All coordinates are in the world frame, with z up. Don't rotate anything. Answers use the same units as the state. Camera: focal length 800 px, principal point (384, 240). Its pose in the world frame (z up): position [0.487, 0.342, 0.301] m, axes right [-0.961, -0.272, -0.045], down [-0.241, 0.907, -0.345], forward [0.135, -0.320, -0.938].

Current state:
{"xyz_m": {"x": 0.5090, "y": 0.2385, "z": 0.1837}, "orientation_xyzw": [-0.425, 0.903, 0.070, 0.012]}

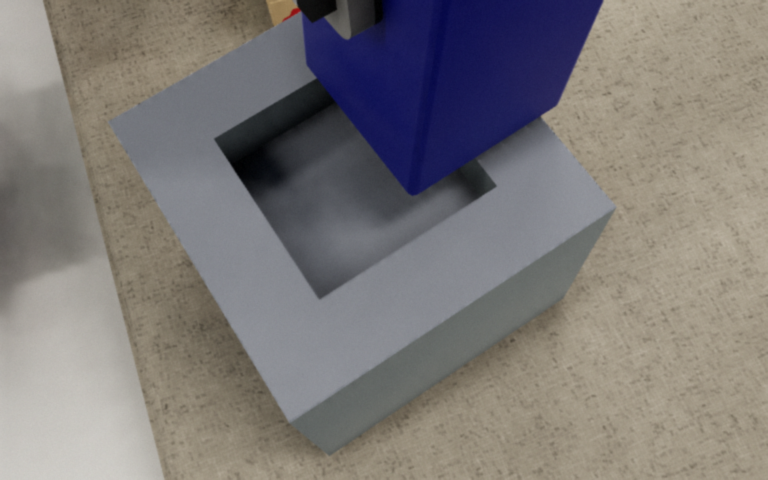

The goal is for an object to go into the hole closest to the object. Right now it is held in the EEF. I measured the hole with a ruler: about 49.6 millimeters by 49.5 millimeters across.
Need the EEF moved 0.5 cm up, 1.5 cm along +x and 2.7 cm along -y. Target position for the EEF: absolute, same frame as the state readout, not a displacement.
{"x": 0.5240, "y": 0.2115, "z": 0.1887}
